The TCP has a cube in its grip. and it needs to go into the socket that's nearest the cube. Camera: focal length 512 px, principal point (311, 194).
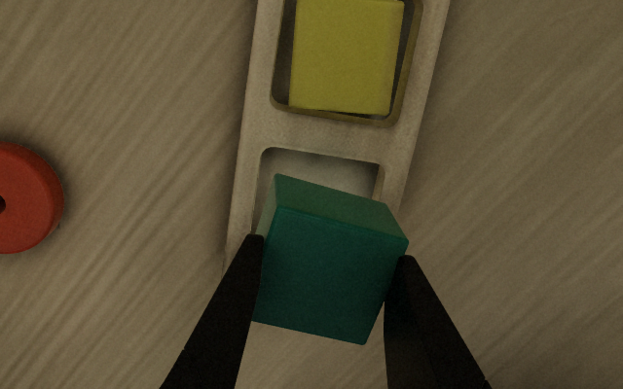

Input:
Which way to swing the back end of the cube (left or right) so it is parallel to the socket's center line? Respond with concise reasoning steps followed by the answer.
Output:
Leading end at (314, 237)
20 mm back along its center line: (322, 271)
If it were straight, that would be at (317, 269)
The difference has a component of 5.0 px right
At about 3.97 px/mm, that's 5.0 / 3.97 = 1.3 mm
Its back end leans asin(1.3 / 20) = 4° that way, so its leading end points left
Answer: left
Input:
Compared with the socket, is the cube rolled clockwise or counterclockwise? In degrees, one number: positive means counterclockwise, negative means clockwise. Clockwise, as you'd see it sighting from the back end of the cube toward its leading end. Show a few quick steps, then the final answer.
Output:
Across its leading end, its midline runs from (258, 222) to (368, 251)
Matched to the socket, that would run from (256, 230) to (370, 243)
So it's rolled about 8° clockwise
Answer: -8
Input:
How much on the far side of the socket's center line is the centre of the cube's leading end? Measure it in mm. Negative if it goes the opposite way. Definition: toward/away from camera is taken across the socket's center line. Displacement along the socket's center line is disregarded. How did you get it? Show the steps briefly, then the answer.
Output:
Leading end at (314, 237), socket at (314, 213)
Gap along the axis ≈ 19.3 mm
Pushed straight in, it lands at (312, 212)
Its miss has a component of 0.3 px to the near side
Scale that way ≈ 2.88 px/mm
Offset = 0.3 / 2.88 = 0.1 mm
Answer: -0.1
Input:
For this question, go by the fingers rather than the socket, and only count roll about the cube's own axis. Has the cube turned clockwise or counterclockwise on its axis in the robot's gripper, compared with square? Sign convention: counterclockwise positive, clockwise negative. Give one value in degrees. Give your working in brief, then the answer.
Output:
Across its leading end, its midline runs from (258, 222) to (368, 251)
Square in the fingers, that would run from (256, 229) to (370, 244)
So it's rolled about 8° clockwise
Answer: -8
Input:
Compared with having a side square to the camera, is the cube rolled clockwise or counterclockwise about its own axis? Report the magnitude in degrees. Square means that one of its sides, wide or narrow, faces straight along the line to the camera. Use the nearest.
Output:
clockwise, 30°
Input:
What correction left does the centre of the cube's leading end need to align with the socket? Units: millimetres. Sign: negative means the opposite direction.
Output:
-0.6
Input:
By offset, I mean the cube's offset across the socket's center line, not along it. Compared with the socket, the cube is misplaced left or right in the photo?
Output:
Left
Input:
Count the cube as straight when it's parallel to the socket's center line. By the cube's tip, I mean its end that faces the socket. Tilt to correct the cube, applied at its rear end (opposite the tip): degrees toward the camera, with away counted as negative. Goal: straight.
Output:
2°
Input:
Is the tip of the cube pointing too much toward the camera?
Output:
Yes
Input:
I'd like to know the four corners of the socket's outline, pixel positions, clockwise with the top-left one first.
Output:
(261, 144), (387, 165), (362, 275), (245, 258)
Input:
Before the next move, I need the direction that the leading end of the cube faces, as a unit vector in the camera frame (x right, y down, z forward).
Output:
[-0.09, -0.36, 0.93]
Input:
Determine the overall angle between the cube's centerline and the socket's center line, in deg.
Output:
4°
